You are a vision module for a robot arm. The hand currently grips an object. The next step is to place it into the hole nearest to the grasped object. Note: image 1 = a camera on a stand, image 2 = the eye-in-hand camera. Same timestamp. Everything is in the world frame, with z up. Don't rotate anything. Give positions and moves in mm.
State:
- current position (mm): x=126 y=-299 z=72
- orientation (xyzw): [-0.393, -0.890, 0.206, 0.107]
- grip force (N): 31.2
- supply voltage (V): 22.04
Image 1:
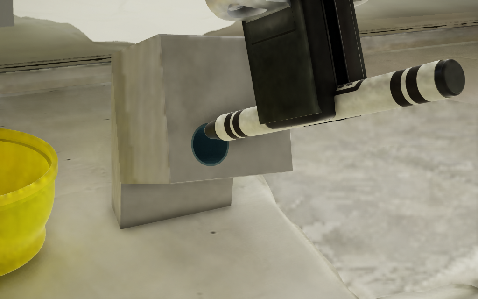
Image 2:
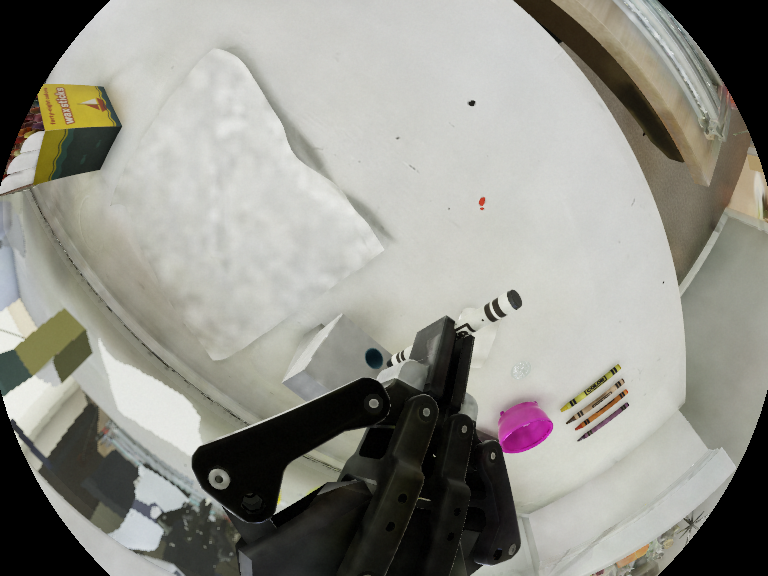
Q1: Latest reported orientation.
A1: [-0.393, -0.890, 0.206, 0.107]

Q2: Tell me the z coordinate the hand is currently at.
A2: 72
